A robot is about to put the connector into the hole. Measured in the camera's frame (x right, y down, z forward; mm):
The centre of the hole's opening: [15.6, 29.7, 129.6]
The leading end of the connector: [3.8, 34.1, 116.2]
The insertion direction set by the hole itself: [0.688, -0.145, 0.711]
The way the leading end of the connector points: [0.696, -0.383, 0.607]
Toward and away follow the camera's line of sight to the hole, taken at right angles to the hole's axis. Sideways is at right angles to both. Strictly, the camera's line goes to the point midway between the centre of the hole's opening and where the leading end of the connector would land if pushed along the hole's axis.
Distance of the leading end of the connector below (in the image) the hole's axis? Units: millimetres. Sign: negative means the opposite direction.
2.0
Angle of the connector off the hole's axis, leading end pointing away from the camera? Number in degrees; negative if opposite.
-11
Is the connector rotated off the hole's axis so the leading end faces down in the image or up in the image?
up
